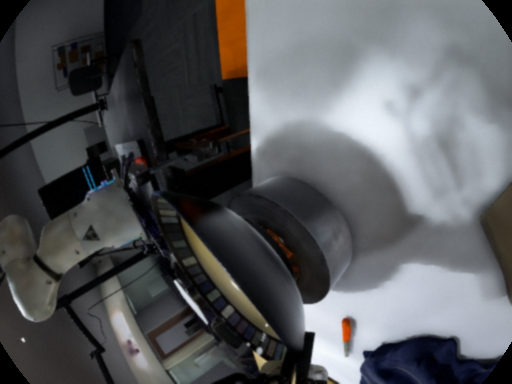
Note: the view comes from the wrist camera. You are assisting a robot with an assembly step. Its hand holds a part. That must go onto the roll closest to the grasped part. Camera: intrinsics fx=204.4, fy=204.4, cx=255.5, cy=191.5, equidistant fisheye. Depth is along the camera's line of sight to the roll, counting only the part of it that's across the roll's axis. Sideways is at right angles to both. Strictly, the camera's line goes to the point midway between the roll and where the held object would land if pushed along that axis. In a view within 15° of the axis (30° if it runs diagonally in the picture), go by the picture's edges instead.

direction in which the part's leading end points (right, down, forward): [0.71, -0.42, 0.56]
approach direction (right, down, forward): [0.70, -0.41, 0.58]
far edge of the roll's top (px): [250, 271]
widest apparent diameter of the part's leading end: 95 px
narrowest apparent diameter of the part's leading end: 40 px
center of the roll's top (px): [270, 255]
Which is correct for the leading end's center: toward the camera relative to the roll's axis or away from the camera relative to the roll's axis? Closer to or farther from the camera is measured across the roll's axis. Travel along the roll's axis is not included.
toward
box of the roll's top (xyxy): [226, 193, 330, 304]
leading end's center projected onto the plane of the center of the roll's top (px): [268, 248]
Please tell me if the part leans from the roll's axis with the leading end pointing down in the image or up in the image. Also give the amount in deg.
0 deg
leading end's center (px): [258, 256]
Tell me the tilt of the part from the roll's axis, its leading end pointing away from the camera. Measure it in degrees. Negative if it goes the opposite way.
-1
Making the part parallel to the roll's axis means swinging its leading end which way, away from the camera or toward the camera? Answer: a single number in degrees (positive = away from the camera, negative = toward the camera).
1
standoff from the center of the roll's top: 15.7 mm
